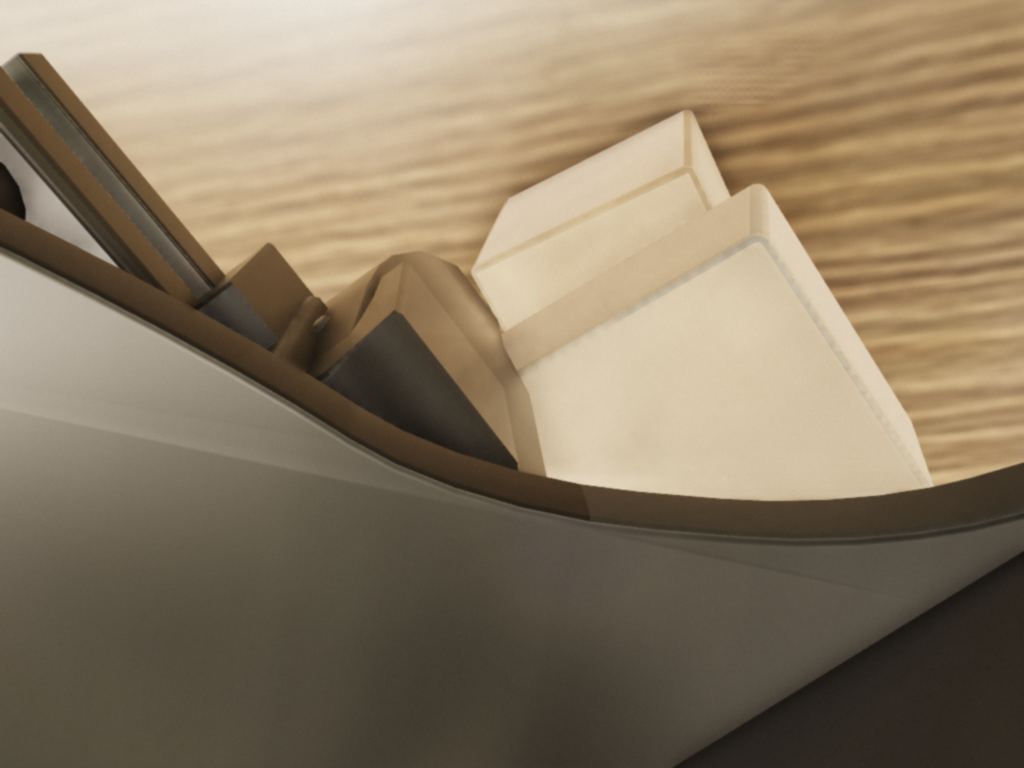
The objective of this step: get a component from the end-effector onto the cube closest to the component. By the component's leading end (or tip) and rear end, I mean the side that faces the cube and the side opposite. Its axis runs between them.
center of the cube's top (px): [627, 321]
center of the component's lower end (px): [568, 449]
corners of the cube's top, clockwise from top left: [464, 270], [693, 161], [792, 373], [571, 459]
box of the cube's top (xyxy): [464, 161, 792, 459]
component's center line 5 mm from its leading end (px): [560, 475]
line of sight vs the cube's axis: 22°
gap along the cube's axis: 27 mm
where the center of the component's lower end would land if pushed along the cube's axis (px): [590, 345]

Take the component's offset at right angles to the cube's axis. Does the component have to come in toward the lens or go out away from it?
in

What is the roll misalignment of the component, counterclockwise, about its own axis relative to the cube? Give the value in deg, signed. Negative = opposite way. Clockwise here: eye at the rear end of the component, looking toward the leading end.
7

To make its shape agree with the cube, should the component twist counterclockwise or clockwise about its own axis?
clockwise

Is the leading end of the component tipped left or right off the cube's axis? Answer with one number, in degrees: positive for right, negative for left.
2

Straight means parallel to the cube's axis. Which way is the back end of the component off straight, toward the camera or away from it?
Away from the camera, by 2°.

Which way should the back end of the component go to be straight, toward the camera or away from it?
Toward the camera, by 2°.
